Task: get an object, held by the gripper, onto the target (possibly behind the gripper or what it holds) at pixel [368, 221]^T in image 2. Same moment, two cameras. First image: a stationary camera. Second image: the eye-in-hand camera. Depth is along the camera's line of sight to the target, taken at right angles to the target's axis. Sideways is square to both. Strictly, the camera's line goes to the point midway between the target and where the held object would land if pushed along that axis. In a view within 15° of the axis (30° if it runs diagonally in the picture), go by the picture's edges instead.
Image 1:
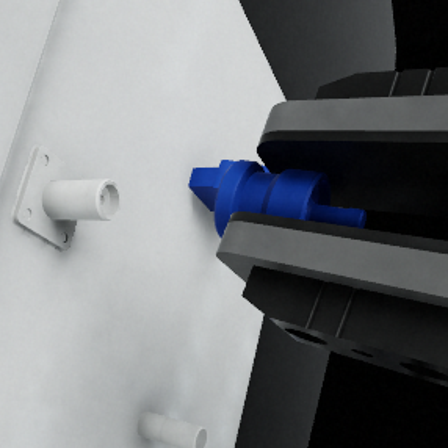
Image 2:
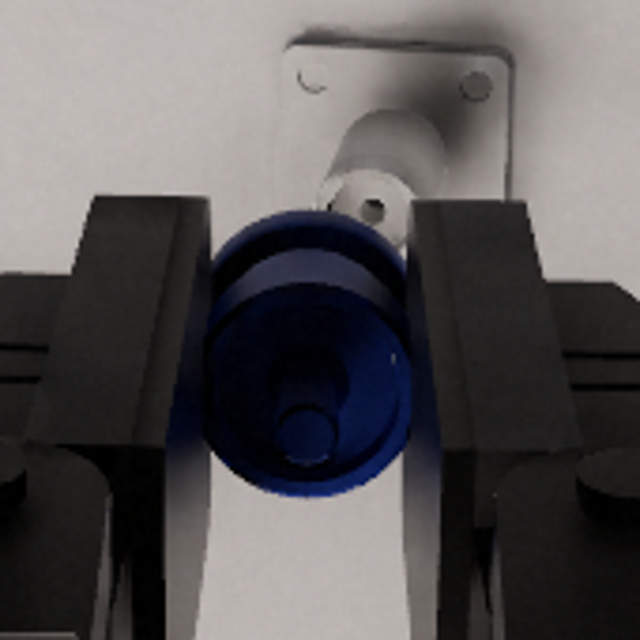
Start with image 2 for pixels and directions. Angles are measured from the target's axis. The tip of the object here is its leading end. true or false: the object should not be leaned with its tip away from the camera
true
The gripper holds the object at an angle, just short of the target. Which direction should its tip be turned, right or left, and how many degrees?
Right, 6 degrees
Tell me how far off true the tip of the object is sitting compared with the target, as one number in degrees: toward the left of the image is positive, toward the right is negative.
6°
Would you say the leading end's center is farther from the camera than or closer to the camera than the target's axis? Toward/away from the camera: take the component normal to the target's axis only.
Closer
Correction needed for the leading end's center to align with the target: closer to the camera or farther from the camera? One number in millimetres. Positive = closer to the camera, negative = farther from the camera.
-2
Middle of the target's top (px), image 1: (110,200)
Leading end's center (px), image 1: (232,201)
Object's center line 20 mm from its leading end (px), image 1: (352,220)
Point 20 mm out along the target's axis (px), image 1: (199,199)
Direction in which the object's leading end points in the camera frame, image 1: [-0.78, -0.25, 0.58]
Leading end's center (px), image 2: (308,316)
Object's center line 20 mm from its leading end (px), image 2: (306,425)
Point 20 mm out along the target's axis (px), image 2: (330,318)
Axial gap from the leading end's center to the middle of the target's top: 25 mm
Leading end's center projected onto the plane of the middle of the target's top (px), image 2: (359,194)
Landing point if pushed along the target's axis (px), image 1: (116,201)
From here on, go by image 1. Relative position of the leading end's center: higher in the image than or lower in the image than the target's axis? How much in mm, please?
0 mm
